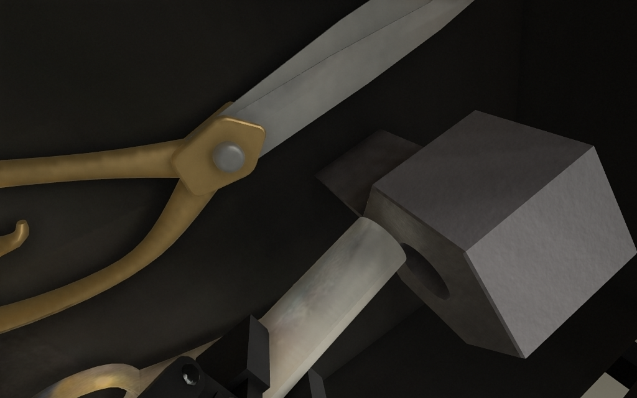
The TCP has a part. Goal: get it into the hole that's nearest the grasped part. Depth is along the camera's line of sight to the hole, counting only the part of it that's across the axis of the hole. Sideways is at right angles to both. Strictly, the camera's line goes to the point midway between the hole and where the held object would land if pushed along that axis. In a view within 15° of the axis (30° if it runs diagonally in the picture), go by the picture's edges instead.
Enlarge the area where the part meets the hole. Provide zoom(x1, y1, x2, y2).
zoom(240, 108, 530, 398)
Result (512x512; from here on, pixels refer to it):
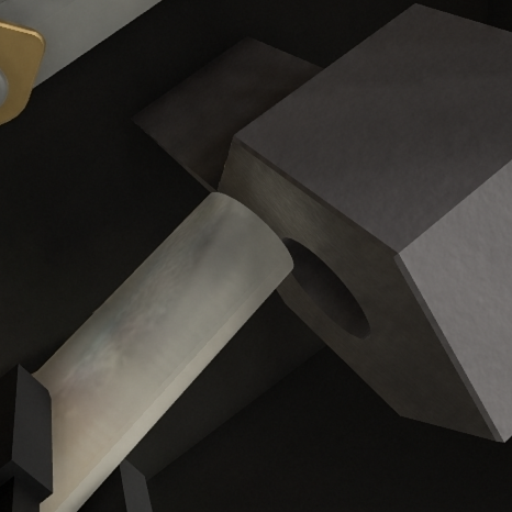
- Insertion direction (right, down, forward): [0.80, -0.57, 0.16]
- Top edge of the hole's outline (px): (280, 238)
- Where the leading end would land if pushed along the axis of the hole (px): (273, 212)
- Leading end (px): (250, 230)
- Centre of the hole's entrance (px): (322, 287)
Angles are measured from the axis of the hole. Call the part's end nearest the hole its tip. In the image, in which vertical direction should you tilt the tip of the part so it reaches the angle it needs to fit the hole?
Down
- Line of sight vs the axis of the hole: 73.7°
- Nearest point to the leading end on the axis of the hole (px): (300, 305)
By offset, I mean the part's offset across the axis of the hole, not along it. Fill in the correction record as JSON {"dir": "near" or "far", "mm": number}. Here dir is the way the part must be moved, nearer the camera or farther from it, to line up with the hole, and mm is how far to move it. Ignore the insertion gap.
{"dir": "far", "mm": 7}
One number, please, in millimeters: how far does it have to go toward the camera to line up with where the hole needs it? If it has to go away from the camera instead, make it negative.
-7 mm
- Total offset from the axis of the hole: 16 mm
